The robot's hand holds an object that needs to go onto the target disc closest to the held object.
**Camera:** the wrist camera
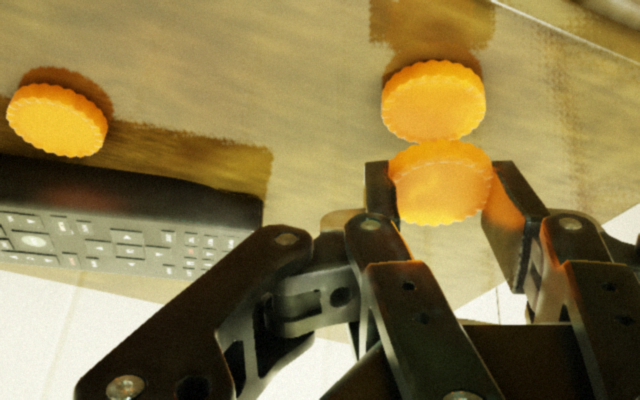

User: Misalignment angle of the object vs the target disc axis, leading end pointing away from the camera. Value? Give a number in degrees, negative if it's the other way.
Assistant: 4
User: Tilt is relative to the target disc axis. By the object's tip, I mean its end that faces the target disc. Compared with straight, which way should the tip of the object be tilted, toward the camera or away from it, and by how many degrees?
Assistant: Toward the camera, 4°
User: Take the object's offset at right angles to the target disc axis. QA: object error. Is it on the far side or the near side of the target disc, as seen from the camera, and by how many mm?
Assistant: Far side, 1.8 mm
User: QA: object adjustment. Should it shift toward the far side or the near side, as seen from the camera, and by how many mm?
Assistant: Near side, 1.8 mm
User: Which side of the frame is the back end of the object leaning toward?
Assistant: Right
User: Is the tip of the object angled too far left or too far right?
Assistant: Too far left
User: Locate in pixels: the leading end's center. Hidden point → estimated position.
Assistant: (436, 176)
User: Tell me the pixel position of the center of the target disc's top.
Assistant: (433, 113)
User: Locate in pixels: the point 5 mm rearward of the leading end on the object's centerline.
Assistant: (438, 189)
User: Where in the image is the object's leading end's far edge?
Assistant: (438, 208)
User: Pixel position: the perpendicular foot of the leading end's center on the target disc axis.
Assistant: (435, 172)
